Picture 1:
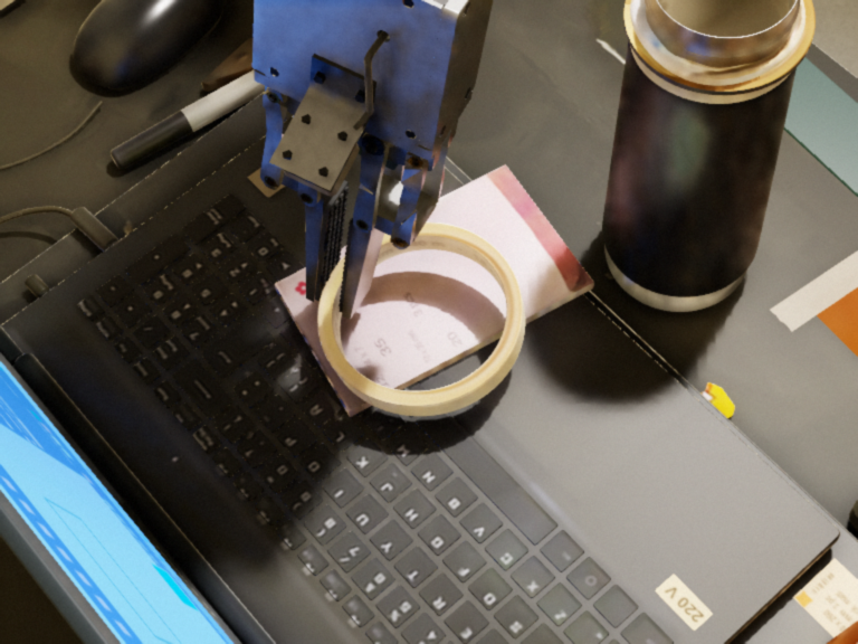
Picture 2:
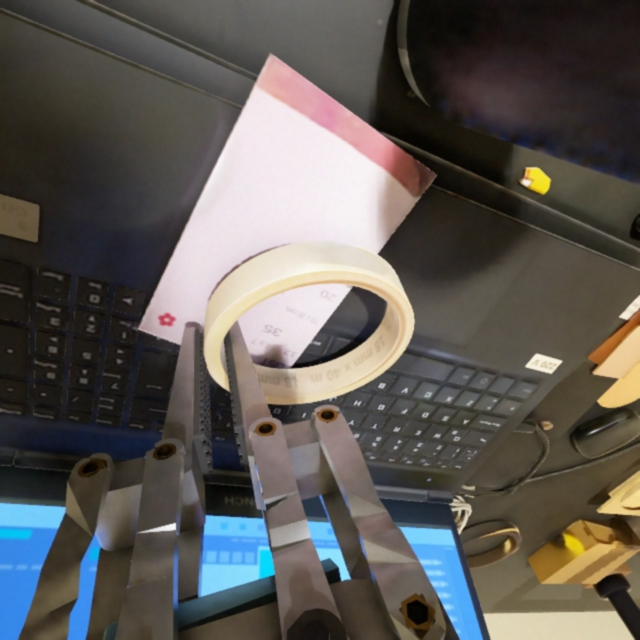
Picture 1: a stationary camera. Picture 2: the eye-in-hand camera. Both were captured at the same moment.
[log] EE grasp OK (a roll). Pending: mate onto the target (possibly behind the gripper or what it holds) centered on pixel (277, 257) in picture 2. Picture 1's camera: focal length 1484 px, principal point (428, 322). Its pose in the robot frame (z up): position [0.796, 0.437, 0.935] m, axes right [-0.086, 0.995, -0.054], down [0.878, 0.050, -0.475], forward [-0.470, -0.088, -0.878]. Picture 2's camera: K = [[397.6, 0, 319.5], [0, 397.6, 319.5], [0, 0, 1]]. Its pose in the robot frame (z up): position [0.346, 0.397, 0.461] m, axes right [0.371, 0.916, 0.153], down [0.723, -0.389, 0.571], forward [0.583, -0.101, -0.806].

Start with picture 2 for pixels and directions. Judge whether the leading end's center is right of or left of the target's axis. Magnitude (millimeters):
right, 8 mm
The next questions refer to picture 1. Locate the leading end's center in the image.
(424, 324)
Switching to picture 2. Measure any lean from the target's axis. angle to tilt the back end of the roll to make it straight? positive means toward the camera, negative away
+12°
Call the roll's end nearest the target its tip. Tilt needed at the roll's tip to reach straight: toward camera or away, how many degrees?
Away, 12°
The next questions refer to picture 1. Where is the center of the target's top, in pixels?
(431, 282)
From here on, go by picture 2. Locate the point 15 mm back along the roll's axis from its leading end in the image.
(309, 342)
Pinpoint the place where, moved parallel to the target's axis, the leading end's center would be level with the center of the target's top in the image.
(302, 305)
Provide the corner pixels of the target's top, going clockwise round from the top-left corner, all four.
(271, 48), (438, 175), (280, 382), (133, 330)
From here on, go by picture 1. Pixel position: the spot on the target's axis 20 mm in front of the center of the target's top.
(429, 262)
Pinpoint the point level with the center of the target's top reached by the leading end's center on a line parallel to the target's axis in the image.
(425, 336)
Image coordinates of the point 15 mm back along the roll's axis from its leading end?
(420, 315)
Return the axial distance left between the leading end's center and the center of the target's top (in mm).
13 mm
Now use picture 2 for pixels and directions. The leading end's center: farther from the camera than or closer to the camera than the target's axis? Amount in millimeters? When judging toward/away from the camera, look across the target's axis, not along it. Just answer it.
farther, 30 mm
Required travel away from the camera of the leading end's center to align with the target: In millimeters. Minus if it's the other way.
-30
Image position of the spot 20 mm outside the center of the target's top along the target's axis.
(280, 277)
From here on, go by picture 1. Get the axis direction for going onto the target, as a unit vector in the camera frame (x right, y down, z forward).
[0.05, 0.48, 0.88]
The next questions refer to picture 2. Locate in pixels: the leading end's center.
(305, 319)
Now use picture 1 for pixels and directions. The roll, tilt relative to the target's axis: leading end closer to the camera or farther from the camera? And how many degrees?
farther, 10°
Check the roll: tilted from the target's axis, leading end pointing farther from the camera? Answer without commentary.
yes
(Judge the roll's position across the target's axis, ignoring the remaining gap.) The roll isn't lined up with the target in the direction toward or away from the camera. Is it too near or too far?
Too near
